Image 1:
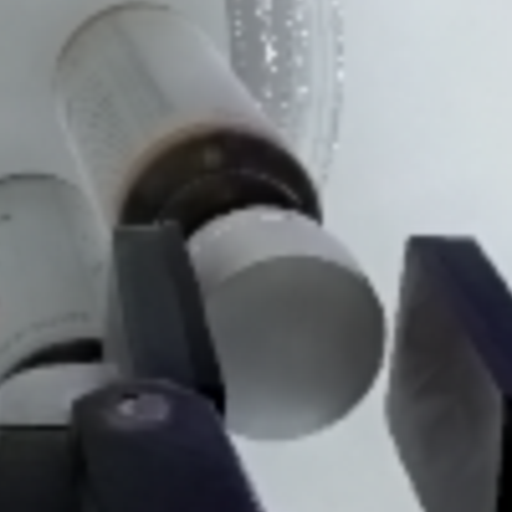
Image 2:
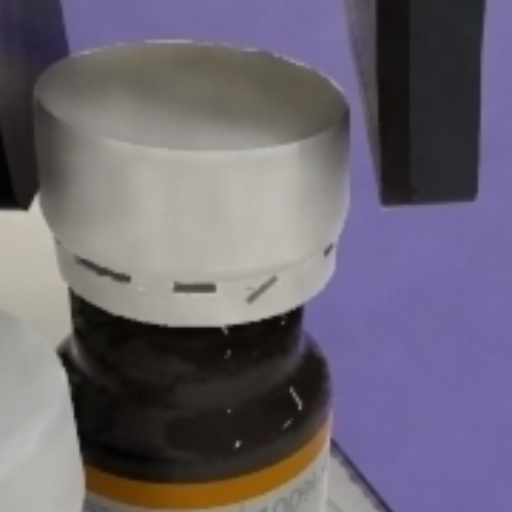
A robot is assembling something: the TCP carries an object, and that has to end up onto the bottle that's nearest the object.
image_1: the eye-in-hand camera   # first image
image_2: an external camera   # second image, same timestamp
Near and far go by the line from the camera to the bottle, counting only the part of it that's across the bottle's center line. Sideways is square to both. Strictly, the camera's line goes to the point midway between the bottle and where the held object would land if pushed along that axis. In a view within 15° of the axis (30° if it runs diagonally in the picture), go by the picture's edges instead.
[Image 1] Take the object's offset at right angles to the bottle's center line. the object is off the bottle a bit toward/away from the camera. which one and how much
away, 2 mm

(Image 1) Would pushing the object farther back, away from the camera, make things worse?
Yes

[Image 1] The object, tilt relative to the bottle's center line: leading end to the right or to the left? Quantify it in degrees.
0°
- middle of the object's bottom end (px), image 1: (255, 296)
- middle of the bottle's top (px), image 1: (238, 266)
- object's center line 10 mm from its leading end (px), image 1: (277, 336)
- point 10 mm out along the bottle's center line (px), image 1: (260, 304)
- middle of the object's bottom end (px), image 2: (201, 254)
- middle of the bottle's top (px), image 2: (190, 282)
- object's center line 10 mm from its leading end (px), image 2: (198, 134)
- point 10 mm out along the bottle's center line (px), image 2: (187, 168)
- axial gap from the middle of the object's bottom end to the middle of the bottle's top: 4 mm
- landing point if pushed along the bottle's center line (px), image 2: (201, 295)
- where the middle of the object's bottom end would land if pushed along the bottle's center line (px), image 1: (247, 282)
